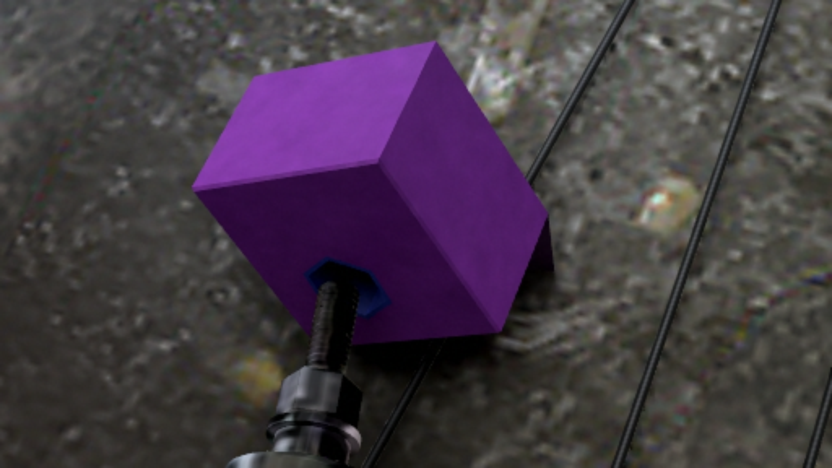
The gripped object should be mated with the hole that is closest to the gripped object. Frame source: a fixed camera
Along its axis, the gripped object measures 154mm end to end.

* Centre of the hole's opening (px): [347, 288]
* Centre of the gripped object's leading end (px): [339, 287]
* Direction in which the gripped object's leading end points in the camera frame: [0.14, -0.86, 0.50]
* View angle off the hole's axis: 56°
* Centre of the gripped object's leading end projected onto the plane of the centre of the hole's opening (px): [344, 279]

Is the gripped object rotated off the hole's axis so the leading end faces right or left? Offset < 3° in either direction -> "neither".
Left

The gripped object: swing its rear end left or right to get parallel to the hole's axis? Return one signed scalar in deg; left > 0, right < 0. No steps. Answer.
14

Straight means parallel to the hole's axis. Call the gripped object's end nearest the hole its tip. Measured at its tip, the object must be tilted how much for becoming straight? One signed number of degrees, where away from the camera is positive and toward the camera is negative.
+5°

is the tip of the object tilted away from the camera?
no

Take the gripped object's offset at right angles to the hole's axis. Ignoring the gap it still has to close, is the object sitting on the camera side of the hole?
Yes

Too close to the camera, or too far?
Too close.
